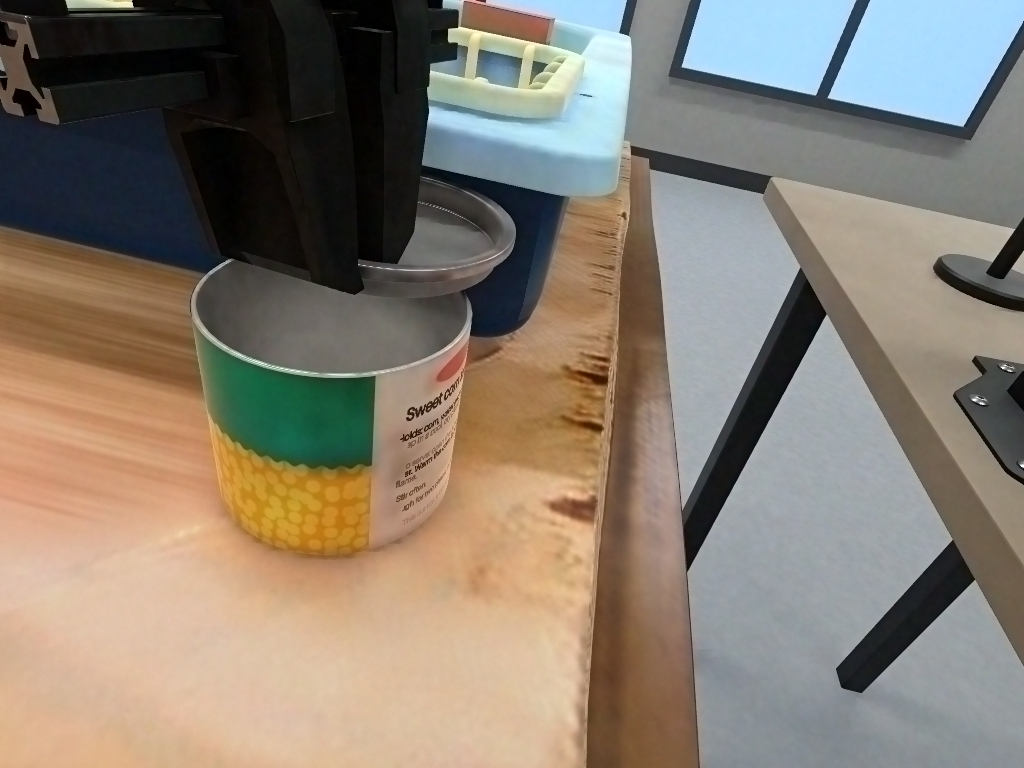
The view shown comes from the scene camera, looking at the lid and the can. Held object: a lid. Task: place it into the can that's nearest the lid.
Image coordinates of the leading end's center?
[389, 244]
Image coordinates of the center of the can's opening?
[339, 297]
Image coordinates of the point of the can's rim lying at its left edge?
[198, 289]
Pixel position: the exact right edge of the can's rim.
[466, 304]
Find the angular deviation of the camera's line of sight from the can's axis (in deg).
61
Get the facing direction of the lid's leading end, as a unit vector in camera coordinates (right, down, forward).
[-0.17, 0.79, 0.59]
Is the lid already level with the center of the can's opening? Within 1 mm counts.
No
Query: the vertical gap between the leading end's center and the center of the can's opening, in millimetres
4.6
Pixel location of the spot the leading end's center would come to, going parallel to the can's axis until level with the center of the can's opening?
[388, 260]
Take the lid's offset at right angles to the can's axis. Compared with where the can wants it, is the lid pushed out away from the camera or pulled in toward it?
Pushed out
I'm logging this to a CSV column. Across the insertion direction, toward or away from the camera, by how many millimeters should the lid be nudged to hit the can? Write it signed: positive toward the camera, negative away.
20.5
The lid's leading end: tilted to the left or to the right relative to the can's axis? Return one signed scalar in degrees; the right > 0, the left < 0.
0
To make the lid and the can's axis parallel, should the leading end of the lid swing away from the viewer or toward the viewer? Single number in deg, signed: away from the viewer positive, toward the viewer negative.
-1
